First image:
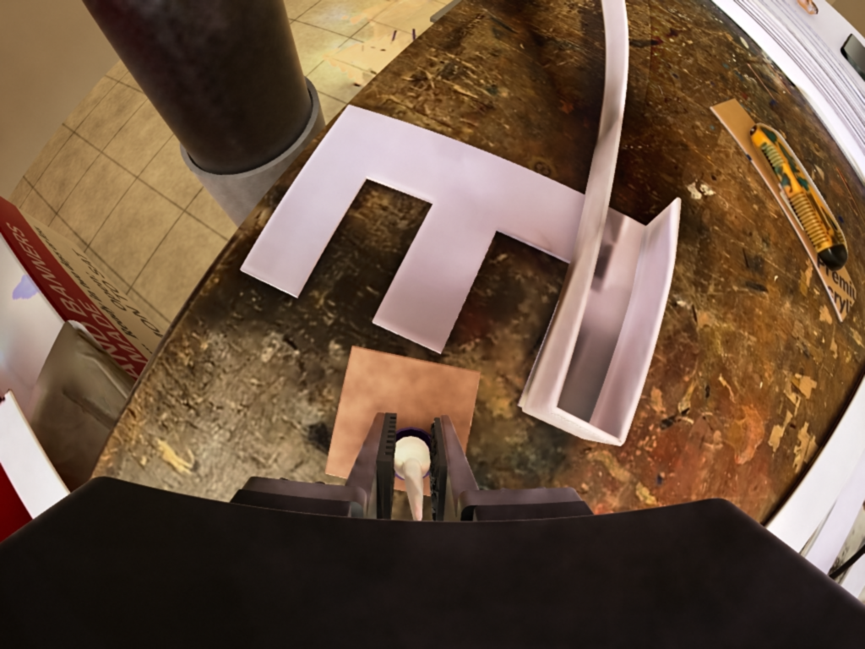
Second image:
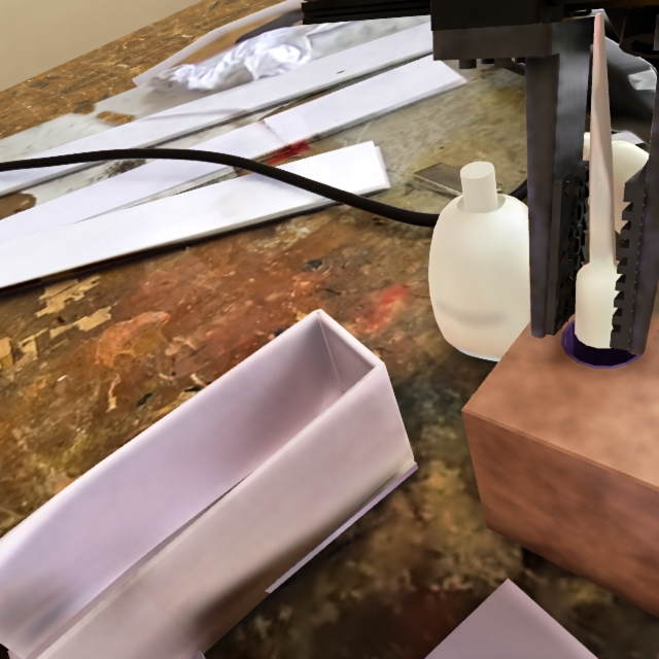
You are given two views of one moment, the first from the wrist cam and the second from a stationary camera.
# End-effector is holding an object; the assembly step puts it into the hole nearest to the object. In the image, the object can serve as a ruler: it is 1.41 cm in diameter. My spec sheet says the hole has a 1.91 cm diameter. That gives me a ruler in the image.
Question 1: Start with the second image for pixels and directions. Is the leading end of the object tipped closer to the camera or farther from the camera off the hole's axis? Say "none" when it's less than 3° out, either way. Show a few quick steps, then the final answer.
If it were straight, the object would be seen about 46° from end-on
It's seen about 51° from end-on
Its back end leans 51 - 46 = 5° farther from the camera, so its leading end points closer to the camera
Final answer: closer
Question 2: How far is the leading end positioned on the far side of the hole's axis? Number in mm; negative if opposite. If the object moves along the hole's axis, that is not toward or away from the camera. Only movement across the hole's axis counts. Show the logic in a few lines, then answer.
Leading end at (604, 330), hole at (603, 338)
Gap along the axis ≈ 3.1 mm
Pushed straight in, it lands at (604, 338)
Its miss has a component of 0.0 px closer to the camera
Scale that way ≈ 2.73 px/mm
Offset = 0.0 / 2.73 = 0.0 mm
Final answer: 0.0
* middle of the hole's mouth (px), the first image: (411, 454)
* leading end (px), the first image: (410, 455)
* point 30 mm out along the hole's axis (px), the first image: (410, 462)
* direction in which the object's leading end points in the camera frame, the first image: [-0.07, 0.14, 0.99]
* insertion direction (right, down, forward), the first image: [-0.05, 0.22, 0.97]
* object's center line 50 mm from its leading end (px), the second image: (601, 150)
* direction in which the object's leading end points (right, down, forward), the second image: [0.24, 0.77, 0.59]
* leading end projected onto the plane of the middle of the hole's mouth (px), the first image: (410, 454)
